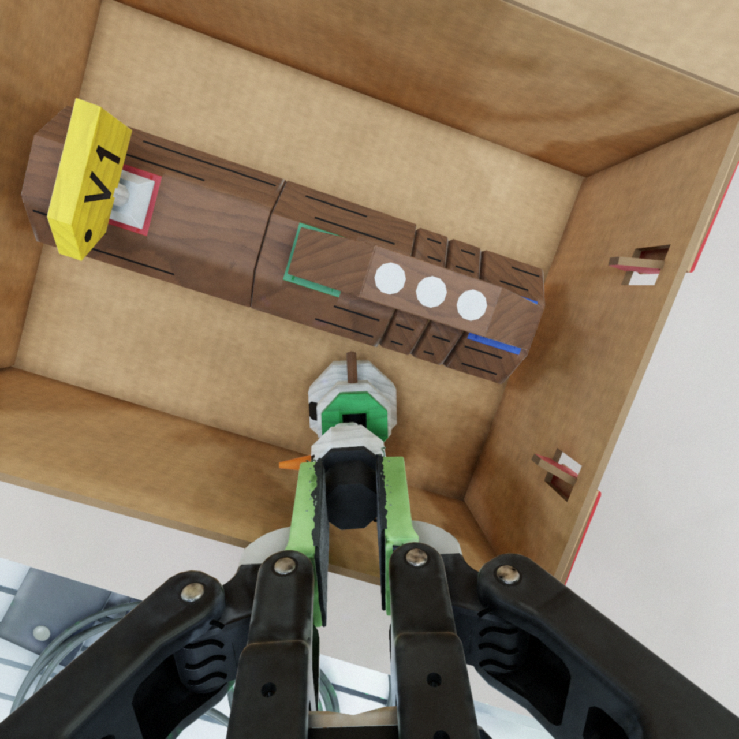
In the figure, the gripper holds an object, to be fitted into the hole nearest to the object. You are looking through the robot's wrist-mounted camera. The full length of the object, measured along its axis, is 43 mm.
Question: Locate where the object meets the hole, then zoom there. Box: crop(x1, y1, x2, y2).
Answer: crop(290, 390, 390, 490)
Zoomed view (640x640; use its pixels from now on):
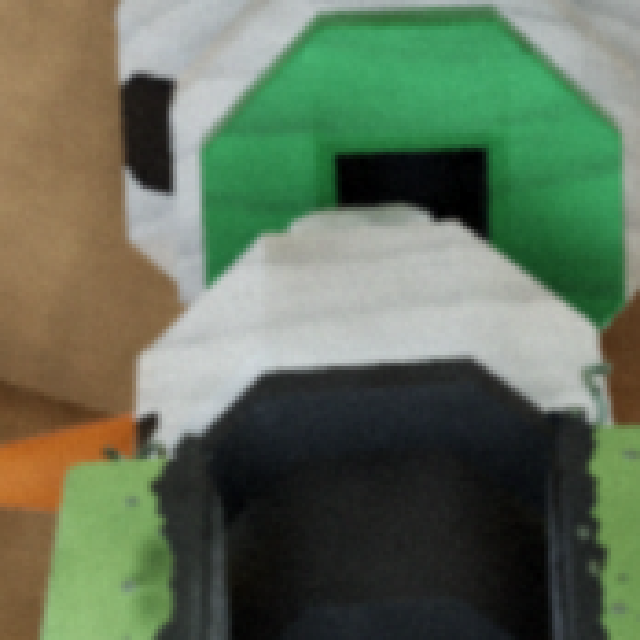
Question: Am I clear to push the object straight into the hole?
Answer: Not yet. Swing the object's rear end 17° closer to the camera, pivoting on its leading end. Move the object 3.1 mm right and 0.7 mm farther from the camera. Then slide it straight in.
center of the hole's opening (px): [414, 230]
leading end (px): [362, 247]
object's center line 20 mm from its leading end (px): [374, 454]
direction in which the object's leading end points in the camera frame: [-0.07, -0.44, 0.90]
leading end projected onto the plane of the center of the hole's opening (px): [361, 223]
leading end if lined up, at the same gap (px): [417, 255]
